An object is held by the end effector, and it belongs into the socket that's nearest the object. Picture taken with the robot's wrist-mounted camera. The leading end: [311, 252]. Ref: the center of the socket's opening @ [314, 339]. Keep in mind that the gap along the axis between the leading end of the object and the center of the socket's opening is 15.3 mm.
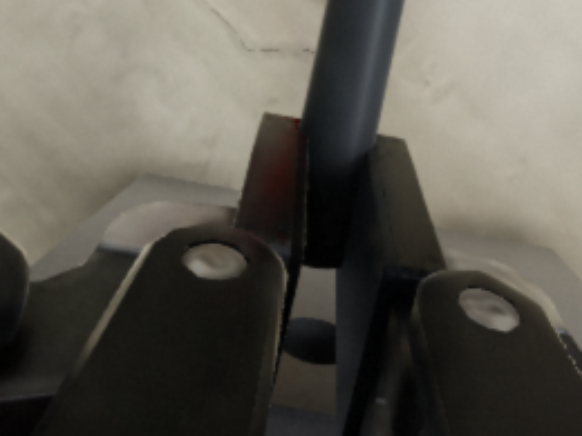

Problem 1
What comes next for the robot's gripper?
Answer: Shift the object 2.9 mm right and 5.1 mm away from the camera. Then guide it straight in.
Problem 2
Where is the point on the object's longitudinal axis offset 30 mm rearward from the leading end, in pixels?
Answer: [354, 52]
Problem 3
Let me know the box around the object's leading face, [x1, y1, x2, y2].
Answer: [273, 236, 350, 270]
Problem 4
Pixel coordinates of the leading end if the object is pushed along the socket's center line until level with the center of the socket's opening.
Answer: [292, 354]
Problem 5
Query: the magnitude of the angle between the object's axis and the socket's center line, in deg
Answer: 1°
